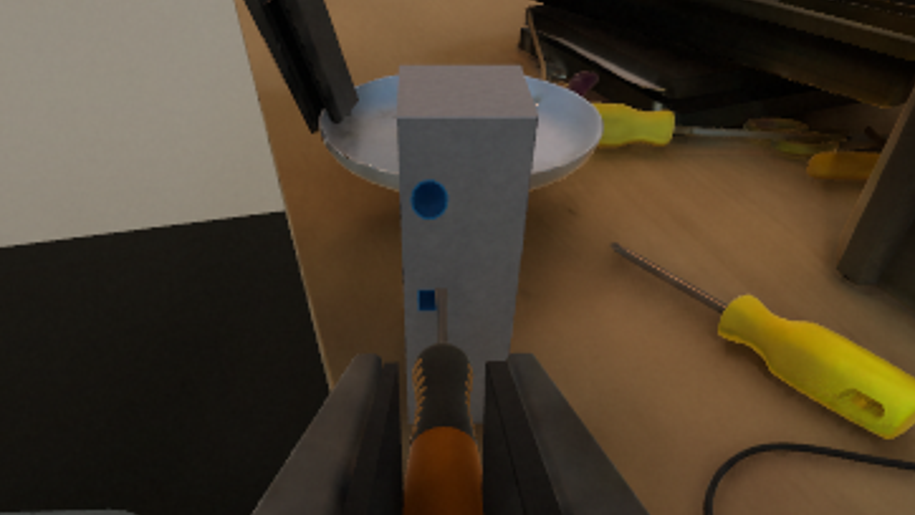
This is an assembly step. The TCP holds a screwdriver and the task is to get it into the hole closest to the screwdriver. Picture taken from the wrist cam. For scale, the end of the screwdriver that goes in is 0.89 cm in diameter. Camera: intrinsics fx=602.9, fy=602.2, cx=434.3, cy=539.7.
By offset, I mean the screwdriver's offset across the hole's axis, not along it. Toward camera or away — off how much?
8.2 mm away from the camera.
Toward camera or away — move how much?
8.2 mm toward the camera.
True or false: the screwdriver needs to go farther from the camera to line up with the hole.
False
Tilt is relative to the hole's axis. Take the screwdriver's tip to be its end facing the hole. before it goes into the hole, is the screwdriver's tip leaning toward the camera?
no
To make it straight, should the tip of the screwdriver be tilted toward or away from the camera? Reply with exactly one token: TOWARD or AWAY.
TOWARD
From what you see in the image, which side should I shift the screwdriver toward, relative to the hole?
The left
